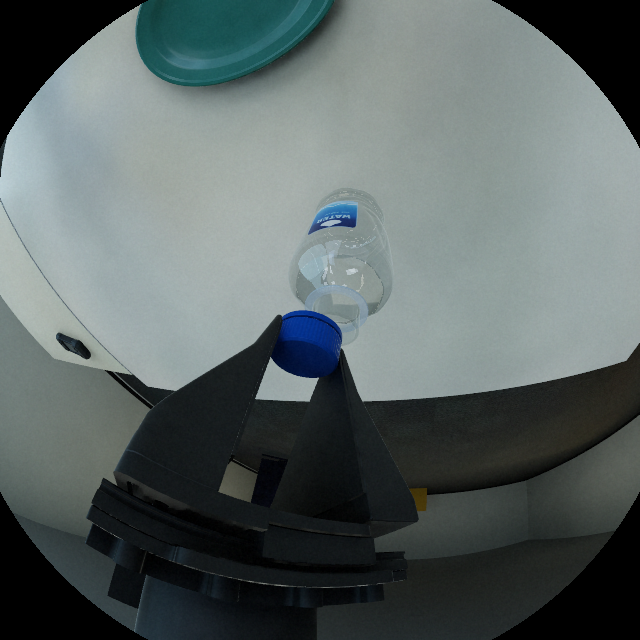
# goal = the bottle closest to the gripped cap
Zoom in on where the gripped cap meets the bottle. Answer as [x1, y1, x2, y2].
[230, 250, 400, 420]
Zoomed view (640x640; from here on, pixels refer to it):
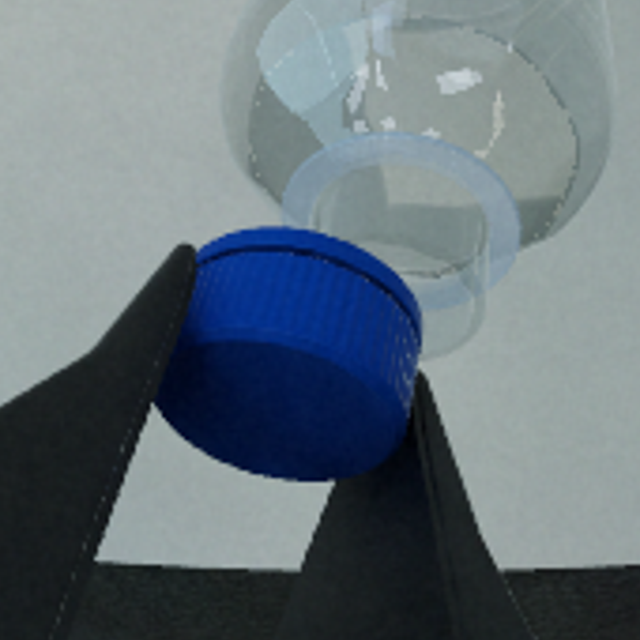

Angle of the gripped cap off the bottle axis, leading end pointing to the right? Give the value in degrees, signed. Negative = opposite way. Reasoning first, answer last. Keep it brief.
Leading end at [299, 315]
10 mm back along its center line: [282, 381]
If it were straight, that would be at [283, 380]
The difference has a component of 1.3 px to the left
At about 8.75 px/mm, that's 1.3 / 8.75 = 0.1 mm
Its rear end leans asin(0.1 / 10) = 1° that way, so its leading end points to the right
Answer: 1

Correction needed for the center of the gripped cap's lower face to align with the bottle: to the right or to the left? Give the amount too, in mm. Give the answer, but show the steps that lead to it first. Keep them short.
Leading end at [299, 315], bottle at [388, 302]
Gap along the axis ≈ 3.9 mm
Pushed straight on, it lands at [305, 291]
Its miss has a component of 84.4 px to the left
Scale that way ≈ 8.13 px/mm
Offset = 84.4 / 8.13 = 10.4 mm
Answer: 10.4 mm right

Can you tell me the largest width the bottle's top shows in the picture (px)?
193

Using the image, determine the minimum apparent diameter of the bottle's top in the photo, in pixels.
127

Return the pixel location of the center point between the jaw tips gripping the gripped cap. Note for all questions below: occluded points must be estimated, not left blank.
[290, 349]

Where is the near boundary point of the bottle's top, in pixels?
[405, 234]
